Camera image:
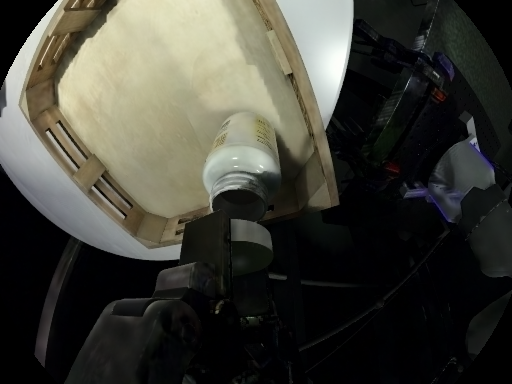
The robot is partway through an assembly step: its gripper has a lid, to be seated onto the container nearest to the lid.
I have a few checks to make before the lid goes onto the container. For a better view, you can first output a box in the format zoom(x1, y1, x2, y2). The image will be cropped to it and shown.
zoom(170, 170, 290, 290)
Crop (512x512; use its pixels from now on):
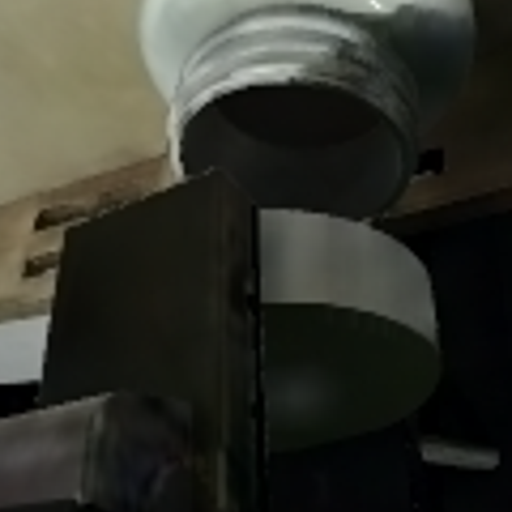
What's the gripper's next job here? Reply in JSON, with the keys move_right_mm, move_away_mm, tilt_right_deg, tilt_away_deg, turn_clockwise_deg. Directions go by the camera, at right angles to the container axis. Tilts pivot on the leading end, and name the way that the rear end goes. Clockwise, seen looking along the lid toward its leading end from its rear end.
{"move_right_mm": 0.6, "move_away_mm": -0.1, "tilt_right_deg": -7, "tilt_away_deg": 1, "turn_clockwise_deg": 0}
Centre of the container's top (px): (290, 164)
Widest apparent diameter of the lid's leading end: 323 px
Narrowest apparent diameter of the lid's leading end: 172 px
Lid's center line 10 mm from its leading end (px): (272, 381)
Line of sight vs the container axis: 49 degrees
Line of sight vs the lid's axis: 58 degrees
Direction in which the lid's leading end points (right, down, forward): [-0.11, -0.68, 0.72]
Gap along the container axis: 23.8 mm
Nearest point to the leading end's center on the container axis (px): (274, 309)
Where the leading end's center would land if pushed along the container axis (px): (286, 164)
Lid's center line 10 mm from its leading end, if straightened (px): (261, 381)
